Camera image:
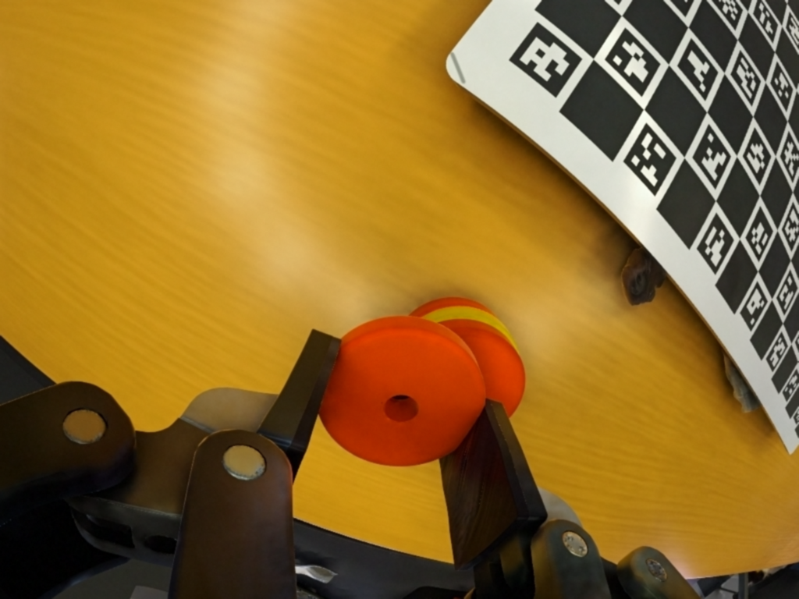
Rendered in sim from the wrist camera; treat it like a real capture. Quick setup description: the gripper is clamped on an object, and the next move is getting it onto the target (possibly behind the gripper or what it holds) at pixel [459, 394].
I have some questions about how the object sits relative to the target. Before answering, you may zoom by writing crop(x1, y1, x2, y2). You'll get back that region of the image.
crop(200, 160, 610, 570)
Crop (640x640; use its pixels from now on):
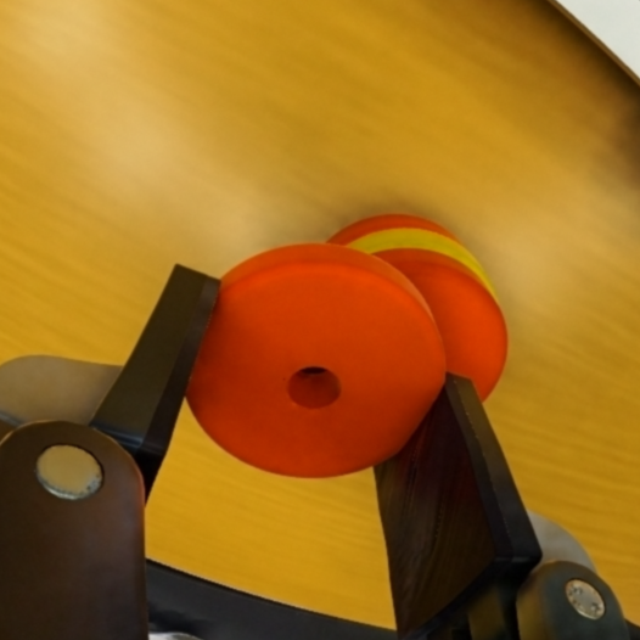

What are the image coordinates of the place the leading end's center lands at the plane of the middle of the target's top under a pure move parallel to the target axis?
[312, 327]

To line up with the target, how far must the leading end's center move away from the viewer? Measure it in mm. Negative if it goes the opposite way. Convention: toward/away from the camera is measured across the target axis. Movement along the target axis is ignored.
10.5

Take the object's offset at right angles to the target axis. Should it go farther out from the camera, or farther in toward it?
Farther out from the camera, 10.5 mm.

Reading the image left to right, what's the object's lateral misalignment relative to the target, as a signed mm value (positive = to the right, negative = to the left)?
-14.6 mm

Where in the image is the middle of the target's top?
[405, 365]

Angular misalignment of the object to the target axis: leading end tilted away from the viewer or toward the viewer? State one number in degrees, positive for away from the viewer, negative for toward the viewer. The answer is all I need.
1

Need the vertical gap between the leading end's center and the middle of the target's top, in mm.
7.8

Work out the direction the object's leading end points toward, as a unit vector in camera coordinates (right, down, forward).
[-0.01, -0.34, 0.94]

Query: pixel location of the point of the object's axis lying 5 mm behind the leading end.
[313, 372]

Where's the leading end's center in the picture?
[313, 353]
